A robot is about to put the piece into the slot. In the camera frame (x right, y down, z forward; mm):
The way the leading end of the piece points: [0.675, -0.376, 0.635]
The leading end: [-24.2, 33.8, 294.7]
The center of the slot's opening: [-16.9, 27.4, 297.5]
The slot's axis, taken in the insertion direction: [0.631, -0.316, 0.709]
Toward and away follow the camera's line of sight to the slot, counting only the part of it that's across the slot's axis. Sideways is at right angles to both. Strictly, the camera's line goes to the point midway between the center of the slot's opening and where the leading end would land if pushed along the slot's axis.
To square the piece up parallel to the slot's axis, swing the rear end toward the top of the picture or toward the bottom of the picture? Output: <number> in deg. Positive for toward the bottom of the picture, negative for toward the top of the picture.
-1
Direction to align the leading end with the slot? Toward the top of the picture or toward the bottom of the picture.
Up
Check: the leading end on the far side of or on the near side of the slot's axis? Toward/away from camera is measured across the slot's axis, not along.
Far side
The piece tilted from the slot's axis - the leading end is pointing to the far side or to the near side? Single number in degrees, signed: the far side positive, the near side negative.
-6
